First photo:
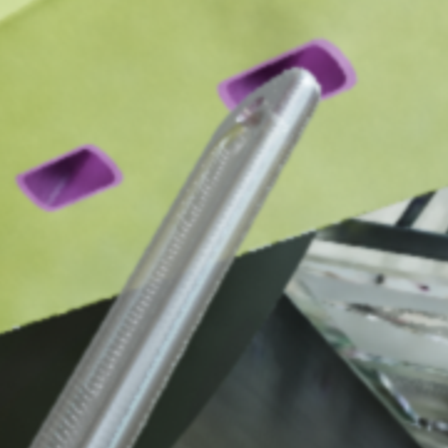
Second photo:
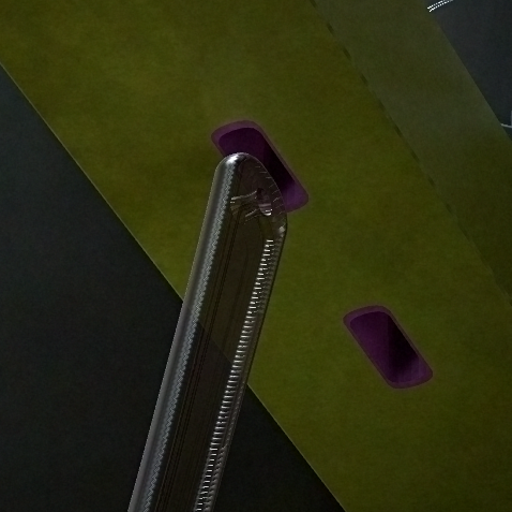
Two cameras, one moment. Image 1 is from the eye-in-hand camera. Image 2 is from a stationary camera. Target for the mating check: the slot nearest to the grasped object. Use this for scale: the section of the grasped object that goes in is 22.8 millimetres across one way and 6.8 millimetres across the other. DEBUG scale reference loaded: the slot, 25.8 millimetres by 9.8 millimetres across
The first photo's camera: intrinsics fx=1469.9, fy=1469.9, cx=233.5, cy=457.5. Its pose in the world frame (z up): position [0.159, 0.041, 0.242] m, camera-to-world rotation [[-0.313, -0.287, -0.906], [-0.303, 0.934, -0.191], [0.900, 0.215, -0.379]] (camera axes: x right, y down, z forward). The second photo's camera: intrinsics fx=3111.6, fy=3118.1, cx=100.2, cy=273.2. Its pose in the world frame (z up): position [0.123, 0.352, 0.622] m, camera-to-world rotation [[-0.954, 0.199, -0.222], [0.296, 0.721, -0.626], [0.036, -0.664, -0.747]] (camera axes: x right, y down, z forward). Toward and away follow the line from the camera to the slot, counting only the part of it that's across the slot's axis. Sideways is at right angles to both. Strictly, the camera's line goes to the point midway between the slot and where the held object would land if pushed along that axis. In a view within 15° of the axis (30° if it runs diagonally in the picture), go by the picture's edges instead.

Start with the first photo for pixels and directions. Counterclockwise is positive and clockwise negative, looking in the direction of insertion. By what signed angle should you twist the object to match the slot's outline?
-4.5°
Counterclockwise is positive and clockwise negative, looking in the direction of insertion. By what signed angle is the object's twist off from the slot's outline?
+4.5°
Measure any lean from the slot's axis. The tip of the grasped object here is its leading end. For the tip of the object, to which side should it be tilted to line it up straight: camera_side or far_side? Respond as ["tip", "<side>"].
["tip", "camera_side"]
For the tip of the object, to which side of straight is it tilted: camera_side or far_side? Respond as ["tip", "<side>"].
["tip", "far_side"]
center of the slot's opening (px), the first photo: (285, 84)
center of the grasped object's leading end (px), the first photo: (281, 90)
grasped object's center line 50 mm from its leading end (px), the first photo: (183, 259)
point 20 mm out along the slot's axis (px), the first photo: (241, 159)
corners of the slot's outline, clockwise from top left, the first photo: (220, 86), (320, 40), (353, 82), (252, 125)
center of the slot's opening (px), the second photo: (260, 168)
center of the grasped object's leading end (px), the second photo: (258, 174)
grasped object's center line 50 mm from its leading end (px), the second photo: (217, 330)
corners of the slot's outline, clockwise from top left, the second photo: (213, 137), (254, 123), (307, 198), (267, 211)
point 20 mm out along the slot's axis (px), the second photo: (258, 236)
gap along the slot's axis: 2 mm
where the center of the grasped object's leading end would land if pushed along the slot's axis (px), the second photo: (258, 167)
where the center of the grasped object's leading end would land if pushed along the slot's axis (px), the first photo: (286, 82)
